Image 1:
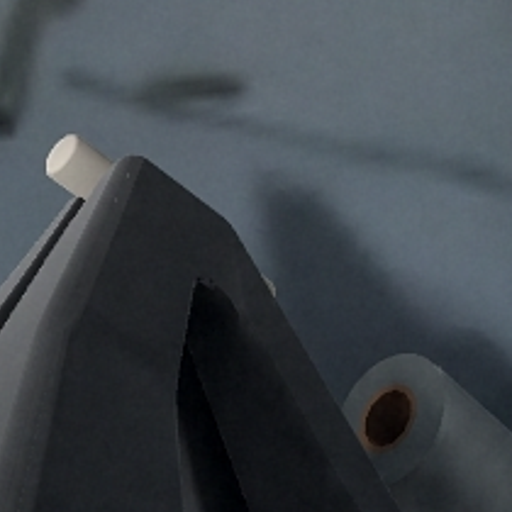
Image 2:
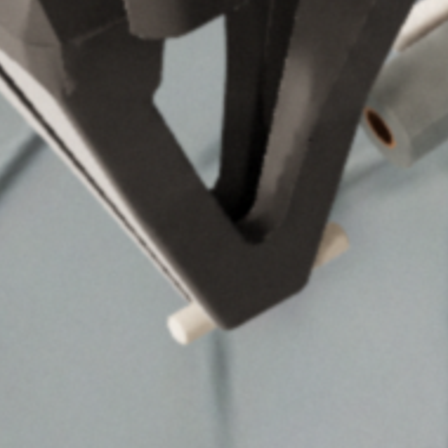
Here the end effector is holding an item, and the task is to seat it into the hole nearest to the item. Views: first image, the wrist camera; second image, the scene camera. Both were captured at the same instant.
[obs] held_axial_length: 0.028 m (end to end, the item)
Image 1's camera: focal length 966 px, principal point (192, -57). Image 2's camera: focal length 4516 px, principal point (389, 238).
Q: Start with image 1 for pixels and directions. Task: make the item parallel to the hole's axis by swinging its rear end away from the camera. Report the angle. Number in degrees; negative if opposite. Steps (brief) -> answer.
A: Leading end at (262, 304)
20 mm back along its center line: (121, 198)
If it were straight, that would be at (123, 184)
The difference has a component of 6.6 px nearer to the camera
At about 3.76 px/mm, that's 6.6 / 3.76 = 1.8 mm
Its rear end leans asin(1.8 / 20) = 5° that way, so its leading end points further from the camera
=> +5
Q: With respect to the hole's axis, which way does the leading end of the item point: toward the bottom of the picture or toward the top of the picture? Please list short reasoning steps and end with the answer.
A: Leading end at (262, 304)
20 mm back along its center line: (121, 198)
If it were straight, that would be at (123, 184)
The difference has a component of 11.7 px toward the bottom of the picture
At about 10.68 px/mm, that's 11.7 / 10.68 = 1.1 mm
Its rear end leans asin(1.1 / 20) = 3° that way, so its leading end points toward the top of the picture
=> up
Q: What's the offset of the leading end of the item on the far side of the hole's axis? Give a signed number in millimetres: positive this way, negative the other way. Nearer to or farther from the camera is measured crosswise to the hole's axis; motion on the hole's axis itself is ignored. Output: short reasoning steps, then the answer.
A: Image 1: leading end at (262, 304), hole at (387, 417)
Image 2: leading end at (341, 234), hole at (379, 127)
Let g be the gap along the axis, d the offset away from image 1's camera, and s the offset downward in image 1
s ≈ -0.4 mm
In image 1 it looks 15.7 mm out along the axis: 0.77 g + 0.64 d = 15.7
In image 2 it looks 9.1 mm across the axis (down is positive): 0.97 d + 0.23 s = 9.1
Solving: g = 12.5 mm, d = 9.5 mm
=> +9.5
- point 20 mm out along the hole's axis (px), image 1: (246, 296)
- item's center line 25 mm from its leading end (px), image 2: (194, 321)
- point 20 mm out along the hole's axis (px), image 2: (265, 206)
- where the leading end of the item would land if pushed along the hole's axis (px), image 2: (412, 185)
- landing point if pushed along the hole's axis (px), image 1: (342, 373)
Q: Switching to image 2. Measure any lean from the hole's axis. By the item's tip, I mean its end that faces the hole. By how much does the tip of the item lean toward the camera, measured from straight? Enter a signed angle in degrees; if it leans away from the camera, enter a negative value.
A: -4°
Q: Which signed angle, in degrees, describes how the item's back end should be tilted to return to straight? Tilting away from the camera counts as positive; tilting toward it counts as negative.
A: +4°
